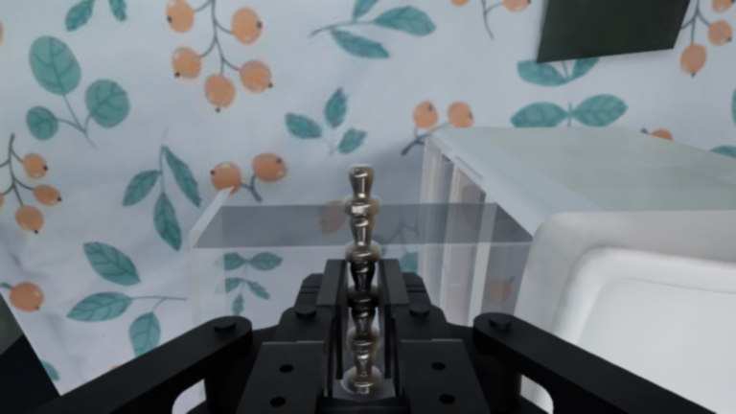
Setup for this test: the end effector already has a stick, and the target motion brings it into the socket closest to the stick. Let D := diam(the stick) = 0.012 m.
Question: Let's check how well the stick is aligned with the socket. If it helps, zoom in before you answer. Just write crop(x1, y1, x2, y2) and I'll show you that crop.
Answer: crop(280, 224, 470, 414)
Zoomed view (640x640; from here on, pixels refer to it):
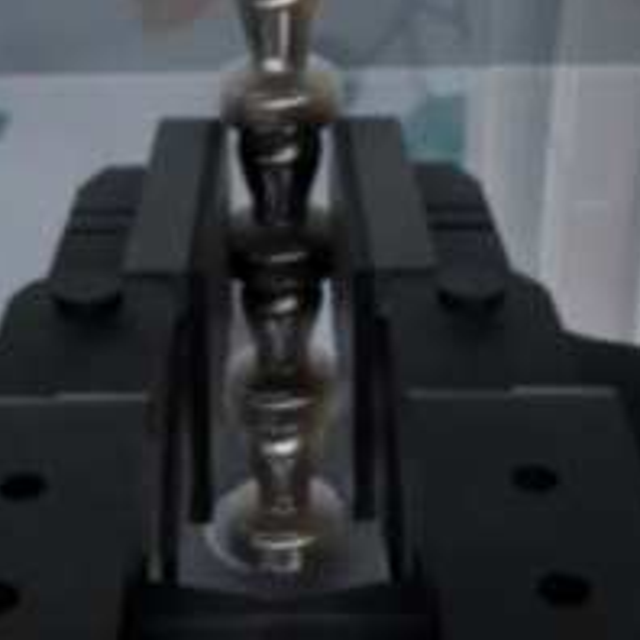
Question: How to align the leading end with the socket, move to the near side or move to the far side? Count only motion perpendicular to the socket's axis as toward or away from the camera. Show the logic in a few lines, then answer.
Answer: Leading end at [284, 546], socket at [270, 526]
Gap along the axis ≈ 1.8 mm
Pushed straight in, it lands at [284, 560]
Its miss has a component of 34.1 px to the near side
Scale that way ≈ 6.51 px/mm
Offset = 34.1 / 6.51 = 5.2 mm
Final answer: far side
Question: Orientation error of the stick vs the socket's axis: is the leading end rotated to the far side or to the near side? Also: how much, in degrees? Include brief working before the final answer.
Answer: Leading end at [284, 546]
50 mm back along its center line: [278, 94]
If it were straight, that would be at [280, 111]
The difference has a component of 19.2 px to the far side
At about 4.46 px/mm, that's 19.2 / 4.46 = 4.3 mm
Its back end leans asin(4.3 / 50) = 5° that way, so its leading end points to the near side
Final answer: near side, 5°
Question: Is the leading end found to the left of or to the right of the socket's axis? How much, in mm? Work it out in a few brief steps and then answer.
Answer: Leading end at [284, 546], socket at [270, 526]
Gap along the axis ≈ 1.8 mm
Pushed straight in, it lands at [284, 560]
Its miss has a component of 14.2 px right
Scale that way ≈ 9.39 px/mm
Offset = 14.2 / 9.39 = 1.5 mm
Final answer: right, 1.5 mm
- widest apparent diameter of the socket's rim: 117 px
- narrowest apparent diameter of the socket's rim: 80 px
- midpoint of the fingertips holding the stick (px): [281, 237]
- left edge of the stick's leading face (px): [227, 547]
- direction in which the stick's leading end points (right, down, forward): [0.01, 0.97, 0.24]
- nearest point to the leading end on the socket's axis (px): [270, 512]
